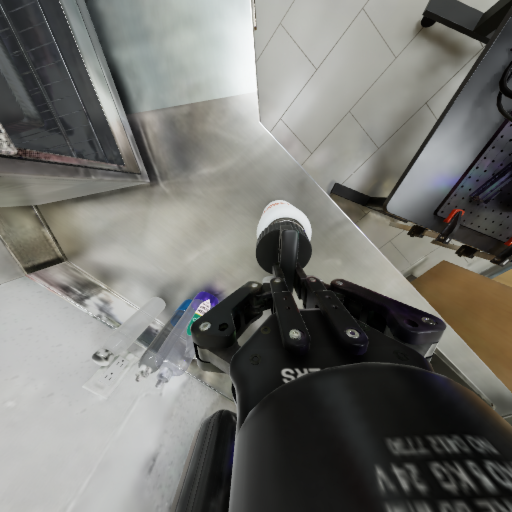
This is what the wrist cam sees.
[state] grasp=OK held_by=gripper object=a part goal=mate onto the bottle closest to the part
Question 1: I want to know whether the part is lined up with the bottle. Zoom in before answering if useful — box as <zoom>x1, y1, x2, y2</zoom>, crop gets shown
<zoom>230, 210, 330, 310</zoom>
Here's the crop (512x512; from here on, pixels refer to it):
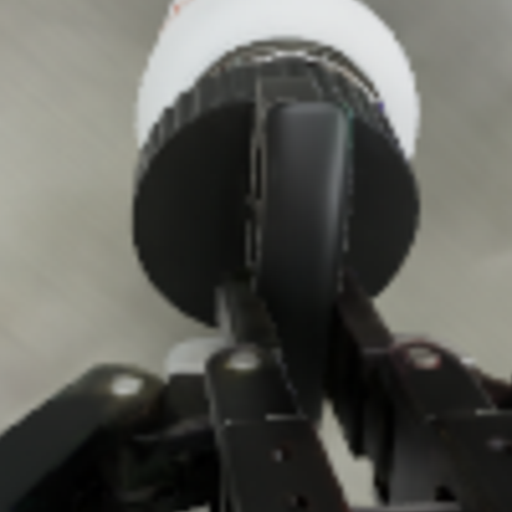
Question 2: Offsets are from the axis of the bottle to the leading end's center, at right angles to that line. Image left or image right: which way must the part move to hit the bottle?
Image right
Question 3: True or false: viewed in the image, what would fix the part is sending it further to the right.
True
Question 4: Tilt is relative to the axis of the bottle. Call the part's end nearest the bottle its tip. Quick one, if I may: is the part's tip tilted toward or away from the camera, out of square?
Toward
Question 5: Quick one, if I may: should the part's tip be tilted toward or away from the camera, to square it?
Away
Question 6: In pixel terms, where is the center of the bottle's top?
(283, 159)
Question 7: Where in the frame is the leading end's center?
(266, 186)
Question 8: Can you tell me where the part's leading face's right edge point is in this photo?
(401, 155)
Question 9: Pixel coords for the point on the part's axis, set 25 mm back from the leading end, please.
(275, 237)
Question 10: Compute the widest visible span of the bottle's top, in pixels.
214
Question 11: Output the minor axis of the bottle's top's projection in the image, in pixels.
198
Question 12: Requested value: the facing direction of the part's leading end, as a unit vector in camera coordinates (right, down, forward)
[0.05, -0.53, 0.85]
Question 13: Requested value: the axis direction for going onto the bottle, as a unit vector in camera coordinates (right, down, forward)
[0.09, -0.37, 0.92]
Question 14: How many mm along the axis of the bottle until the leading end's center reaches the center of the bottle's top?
Can't tell exactly at this size: probably 16 to 41 mm. A closer look would settle it.
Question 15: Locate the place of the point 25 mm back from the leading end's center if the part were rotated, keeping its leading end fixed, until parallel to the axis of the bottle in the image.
(272, 220)
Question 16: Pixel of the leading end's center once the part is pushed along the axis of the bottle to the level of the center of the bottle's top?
(261, 162)
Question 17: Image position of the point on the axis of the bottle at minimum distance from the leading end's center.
(289, 183)
